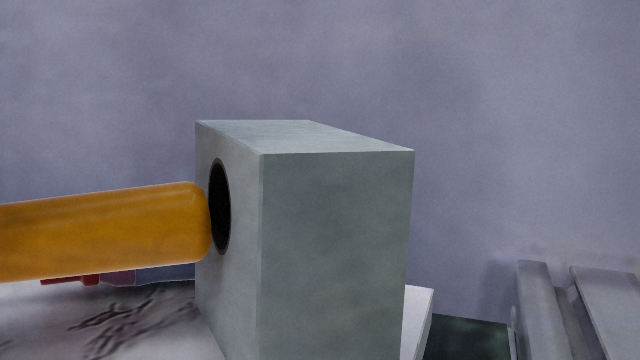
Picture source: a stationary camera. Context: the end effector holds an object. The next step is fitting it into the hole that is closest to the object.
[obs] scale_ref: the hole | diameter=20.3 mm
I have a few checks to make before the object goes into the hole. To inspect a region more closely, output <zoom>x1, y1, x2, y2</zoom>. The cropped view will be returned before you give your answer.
<zoom>0, 30, 320, 350</zoom>
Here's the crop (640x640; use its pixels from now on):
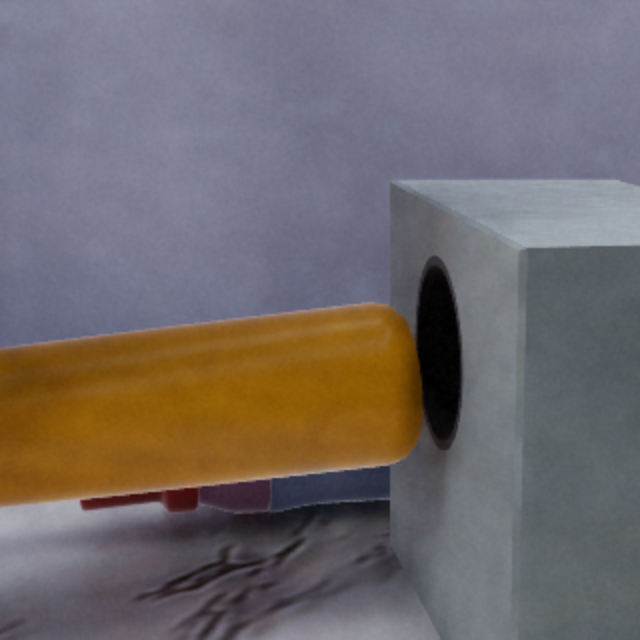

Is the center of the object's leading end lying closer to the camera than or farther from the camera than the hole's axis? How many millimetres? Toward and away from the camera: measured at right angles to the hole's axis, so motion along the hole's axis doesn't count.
1.9 mm farther

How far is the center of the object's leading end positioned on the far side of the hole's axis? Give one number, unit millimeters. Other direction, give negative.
+1.9

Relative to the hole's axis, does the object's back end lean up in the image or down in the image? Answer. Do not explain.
down

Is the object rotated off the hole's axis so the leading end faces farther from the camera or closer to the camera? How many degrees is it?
2° closer

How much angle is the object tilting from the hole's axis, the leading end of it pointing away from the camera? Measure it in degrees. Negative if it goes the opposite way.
-2
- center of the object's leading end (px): (412, 379)
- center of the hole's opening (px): (437, 352)
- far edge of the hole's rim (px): (418, 354)
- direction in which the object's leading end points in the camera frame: [0.93, -0.09, 0.36]
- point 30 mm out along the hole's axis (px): (155, 369)
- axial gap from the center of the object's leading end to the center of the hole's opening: 2.6 mm
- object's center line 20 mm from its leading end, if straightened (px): (230, 392)
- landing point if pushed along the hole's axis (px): (434, 378)
